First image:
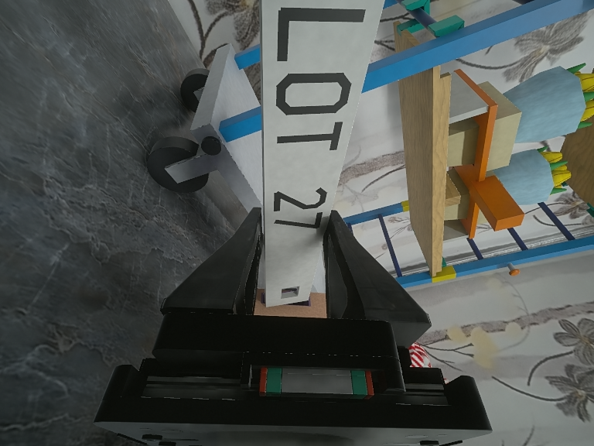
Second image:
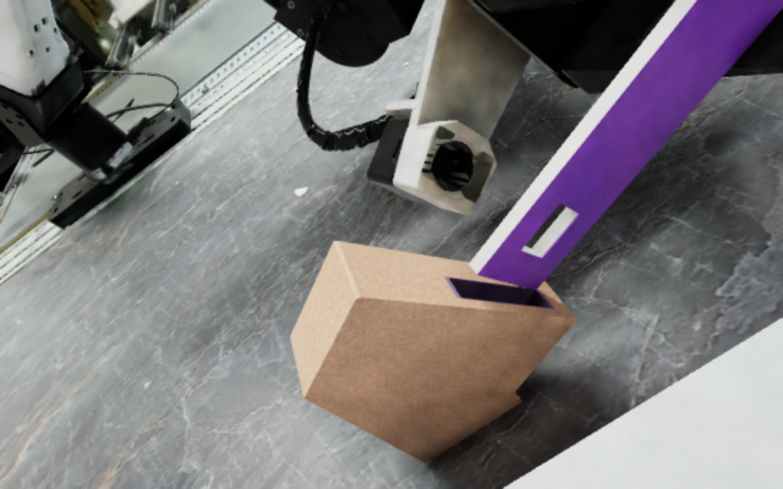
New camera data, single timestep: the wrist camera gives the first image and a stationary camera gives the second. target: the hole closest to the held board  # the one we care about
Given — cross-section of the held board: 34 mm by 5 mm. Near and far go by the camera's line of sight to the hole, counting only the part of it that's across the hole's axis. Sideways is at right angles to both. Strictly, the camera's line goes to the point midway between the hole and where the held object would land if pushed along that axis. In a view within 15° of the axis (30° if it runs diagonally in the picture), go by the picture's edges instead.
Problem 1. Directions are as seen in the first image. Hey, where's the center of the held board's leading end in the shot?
(286, 300)
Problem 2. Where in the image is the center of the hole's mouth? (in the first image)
(286, 299)
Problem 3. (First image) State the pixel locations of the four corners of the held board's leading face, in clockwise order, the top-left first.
(264, 301), (306, 294), (308, 300), (265, 307)
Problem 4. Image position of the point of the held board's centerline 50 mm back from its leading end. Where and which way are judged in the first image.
(290, 269)
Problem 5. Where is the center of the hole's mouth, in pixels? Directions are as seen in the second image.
(502, 293)
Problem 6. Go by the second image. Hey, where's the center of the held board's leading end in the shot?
(504, 278)
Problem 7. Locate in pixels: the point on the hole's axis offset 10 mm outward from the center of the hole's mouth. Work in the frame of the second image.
(519, 269)
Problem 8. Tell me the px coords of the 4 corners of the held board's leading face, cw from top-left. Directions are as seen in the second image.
(467, 264), (526, 280), (536, 290), (477, 275)
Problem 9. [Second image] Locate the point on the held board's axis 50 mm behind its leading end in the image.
(617, 142)
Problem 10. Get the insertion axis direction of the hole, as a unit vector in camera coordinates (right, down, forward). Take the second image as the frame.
[-0.42, 0.78, 0.47]
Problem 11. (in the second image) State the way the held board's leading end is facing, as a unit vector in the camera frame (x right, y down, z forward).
[-0.54, 0.77, 0.33]
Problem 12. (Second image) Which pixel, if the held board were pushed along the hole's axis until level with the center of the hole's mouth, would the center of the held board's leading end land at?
(498, 287)
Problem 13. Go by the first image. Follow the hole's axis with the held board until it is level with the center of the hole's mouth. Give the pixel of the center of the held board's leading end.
(285, 303)
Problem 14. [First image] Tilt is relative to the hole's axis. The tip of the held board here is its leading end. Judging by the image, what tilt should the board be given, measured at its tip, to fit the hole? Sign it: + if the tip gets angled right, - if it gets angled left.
-8°
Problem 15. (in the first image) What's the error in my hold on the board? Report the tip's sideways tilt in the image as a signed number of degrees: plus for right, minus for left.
8°
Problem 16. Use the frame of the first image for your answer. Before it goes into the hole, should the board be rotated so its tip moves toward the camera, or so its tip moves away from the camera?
It should be rotated so its tip moves toward the camera.
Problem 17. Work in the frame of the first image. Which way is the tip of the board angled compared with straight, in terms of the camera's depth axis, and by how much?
Away from the camera, 7°
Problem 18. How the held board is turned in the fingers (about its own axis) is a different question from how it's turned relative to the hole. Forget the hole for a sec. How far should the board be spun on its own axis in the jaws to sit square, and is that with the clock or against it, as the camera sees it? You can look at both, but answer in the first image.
12 degrees with the clock
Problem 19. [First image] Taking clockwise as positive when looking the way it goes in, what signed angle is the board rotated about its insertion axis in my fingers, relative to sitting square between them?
-12°
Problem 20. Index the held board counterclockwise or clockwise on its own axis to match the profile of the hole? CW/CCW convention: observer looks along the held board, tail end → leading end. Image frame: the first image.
clockwise
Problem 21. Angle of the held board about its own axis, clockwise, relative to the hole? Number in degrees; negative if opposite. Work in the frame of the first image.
-9
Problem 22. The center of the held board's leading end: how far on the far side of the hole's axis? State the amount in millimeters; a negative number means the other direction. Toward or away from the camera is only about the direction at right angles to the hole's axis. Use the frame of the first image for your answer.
-2.9
